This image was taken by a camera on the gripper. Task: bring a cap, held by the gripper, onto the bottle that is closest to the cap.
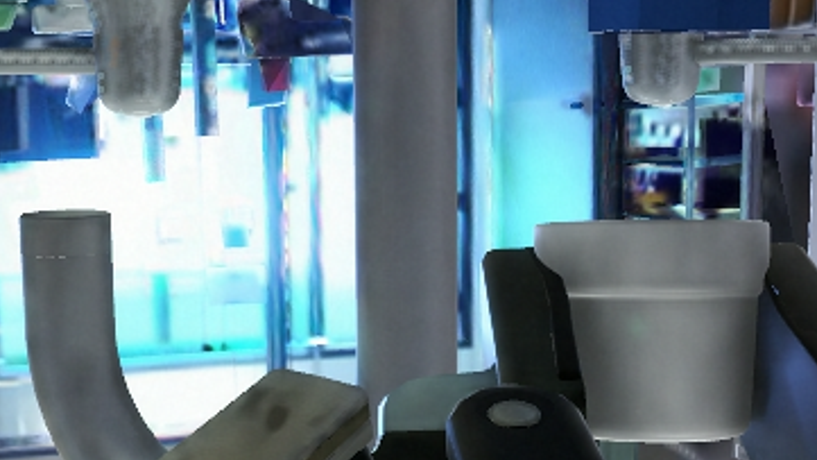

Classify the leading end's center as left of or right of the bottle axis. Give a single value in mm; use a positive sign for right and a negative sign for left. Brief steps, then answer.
Leading end at (649, 223), bottle at (677, 32)
Gap along the axis ≈ 20.5 mm
Pushed straight on, it lands at (653, 32)
Its miss has a component of 24.0 px left
Scale that way ≈ 9.47 px/mm
Offset = 24.0 / 9.47 = 2.5 mm
So: -2.5
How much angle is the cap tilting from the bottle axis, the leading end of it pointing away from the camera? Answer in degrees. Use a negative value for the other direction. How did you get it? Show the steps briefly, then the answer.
If it were straight, the cap would be seen about 96° from end-on
It's seen about 88° from end-on
Its rear end leans 96 - 88 = 8° towards the camera, so its leading end points away from the camera
So: 8
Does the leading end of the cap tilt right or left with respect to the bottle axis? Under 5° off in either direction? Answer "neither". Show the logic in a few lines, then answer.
Leading end at (649, 223)
20 mm back along its center line: (649, 405)
If it were straight, that would be at (646, 402)
The difference has a component of 3.0 px right
At about 9.19 px/mm, that's 3.0 / 9.19 = 0.3 mm
Its rear end leans asin(0.3 / 20) = 1° that way, so its leading end points left
So: neither
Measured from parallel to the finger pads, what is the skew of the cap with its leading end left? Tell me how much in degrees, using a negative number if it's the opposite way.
-1
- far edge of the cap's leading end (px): (650, 227)
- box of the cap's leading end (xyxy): [533, 218, 769, 227]
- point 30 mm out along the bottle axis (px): (671, 306)
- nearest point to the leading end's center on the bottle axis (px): (673, 221)
